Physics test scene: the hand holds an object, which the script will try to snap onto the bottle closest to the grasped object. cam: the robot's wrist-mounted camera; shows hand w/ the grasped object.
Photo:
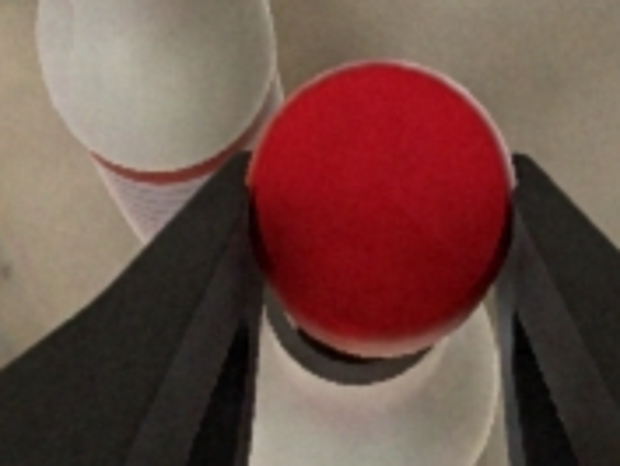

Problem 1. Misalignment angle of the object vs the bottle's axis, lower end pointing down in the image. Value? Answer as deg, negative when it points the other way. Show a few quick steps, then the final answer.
Lower end at [380, 216]
10 mm back along its center line: [380, 198]
If it were straight, that would be at [380, 185]
The difference has a component of 13.3 px down in the image
At about 11.02 px/mm, that's 13.3 / 11.02 = 1.2 mm
Its tail end leans asin(1.2 / 10) = 7° that way, so its lower end points up in the image
Final answer: -7
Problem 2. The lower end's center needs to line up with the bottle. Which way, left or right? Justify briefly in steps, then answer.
Lower end at [380, 216], bottle at [358, 276]
Gap along the axis ≈ 14.1 mm
Pushed straight on, it lands at [379, 253]
Its miss has a component of 20.9 px right
Scale that way ≈ 9.09 px/mm
Offset = 20.9 / 9.09 = 2.3 mm
Final answer: left
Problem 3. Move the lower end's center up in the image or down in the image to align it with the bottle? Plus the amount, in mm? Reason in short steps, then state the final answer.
Lower end at [380, 216], bottle at [358, 276]
Gap along the axis ≈ 14.1 mm
Pushed straight on, it lands at [379, 253]
Its miss has a component of 23.3 px up in the image
Scale that way ≈ 9.66 px/mm
Offset = 23.3 / 9.66 = 2.4 mm
Final answer: down, 2.4 mm
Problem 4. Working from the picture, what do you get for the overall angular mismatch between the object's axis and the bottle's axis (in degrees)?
7 deg
